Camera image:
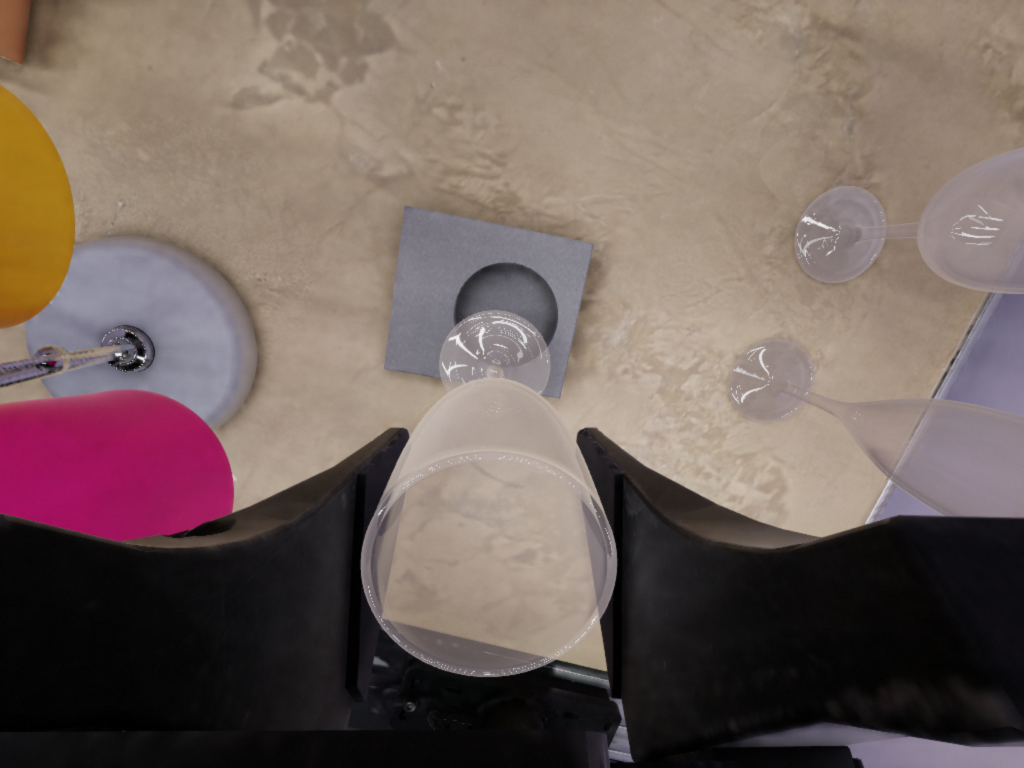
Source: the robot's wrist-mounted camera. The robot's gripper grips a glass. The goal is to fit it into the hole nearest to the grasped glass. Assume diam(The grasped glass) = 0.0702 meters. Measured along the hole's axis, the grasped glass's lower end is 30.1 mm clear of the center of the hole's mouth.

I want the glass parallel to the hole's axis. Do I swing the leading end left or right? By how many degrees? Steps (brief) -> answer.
Leading end at [495, 365]
50 mm back along its center line: [494, 384]
If it were straight, that would be at [496, 384]
The difference has a component of 2.5 px left
At about 1.87 px/mm, that's 2.5 / 1.87 = 1.3 mm
Its back end leans asin(1.3 / 50) = 1° that way, so its leading end points right
Final answer: left, 1 degree
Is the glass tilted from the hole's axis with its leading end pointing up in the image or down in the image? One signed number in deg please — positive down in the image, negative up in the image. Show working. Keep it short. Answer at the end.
Leading end at [495, 365]
50 mm back along its center line: [494, 384]
If it were straight, that would be at [496, 384]
The difference has a component of 0.3 px up in the image
At about 1.81 px/mm, that's 0.3 / 1.81 = 0.2 mm
Its back end leans asin(0.2 / 50) = 0° that way
Final answer: 0
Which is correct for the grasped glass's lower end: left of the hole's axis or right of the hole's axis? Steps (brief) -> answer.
Leading end at [495, 365], hole at [506, 316]
Gap along the axis ≈ 30.1 mm
Pushed straight in, it lands at [494, 356]
Its miss has a component of 11.9 px left
Scale that way ≈ 1.45 px/mm
Offset = 11.9 / 1.45 = 8.2 mm
Final answer: left
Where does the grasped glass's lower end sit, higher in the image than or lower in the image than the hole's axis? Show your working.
Leading end at [495, 365], hole at [506, 316]
Gap along the axis ≈ 30.1 mm
Pushed straight in, it lands at [494, 356]
Its miss has a component of 40.0 px down in the image
Scale that way ≈ 1.44 px/mm
Offset = 40.0 / 1.44 = 27.8 mm
Final answer: lower
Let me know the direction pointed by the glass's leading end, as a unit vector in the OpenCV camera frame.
[-0.02, -0.24, 0.97]
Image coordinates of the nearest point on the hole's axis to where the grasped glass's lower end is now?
[507, 321]
